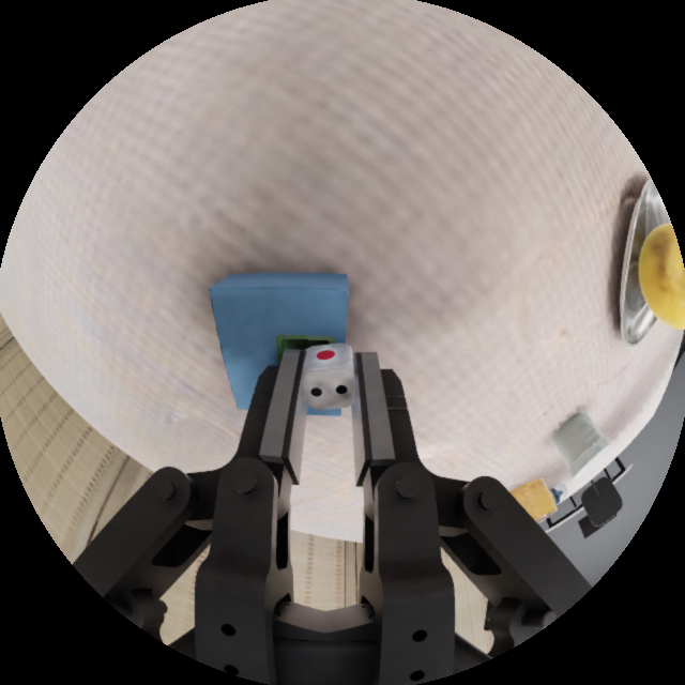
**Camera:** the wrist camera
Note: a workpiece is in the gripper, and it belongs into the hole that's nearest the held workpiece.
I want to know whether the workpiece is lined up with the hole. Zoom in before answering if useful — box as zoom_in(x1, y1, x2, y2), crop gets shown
zoom_in(240, 260, 420, 440)
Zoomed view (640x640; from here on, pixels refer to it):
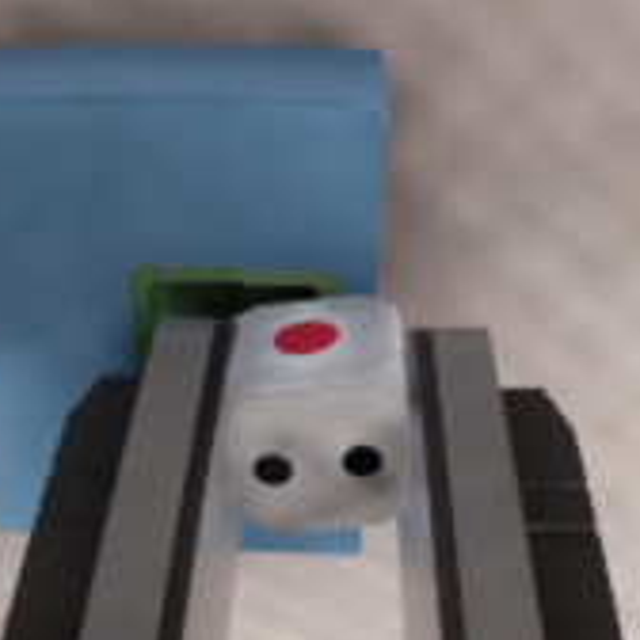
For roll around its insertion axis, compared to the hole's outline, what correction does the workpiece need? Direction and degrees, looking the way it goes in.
Clockwise 9°
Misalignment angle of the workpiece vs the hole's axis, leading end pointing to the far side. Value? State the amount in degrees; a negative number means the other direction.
3
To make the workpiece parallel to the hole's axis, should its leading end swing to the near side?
yes
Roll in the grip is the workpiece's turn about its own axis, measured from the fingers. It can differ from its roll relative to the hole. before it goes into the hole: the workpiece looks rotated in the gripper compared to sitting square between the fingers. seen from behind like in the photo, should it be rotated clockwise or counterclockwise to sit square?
clockwise
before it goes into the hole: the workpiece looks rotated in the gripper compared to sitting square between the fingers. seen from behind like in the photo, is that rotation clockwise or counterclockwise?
counterclockwise
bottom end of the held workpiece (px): (320, 368)
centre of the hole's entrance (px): (235, 356)
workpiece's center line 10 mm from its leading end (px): (318, 428)
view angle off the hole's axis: 35 degrees
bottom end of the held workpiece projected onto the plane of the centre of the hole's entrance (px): (320, 359)
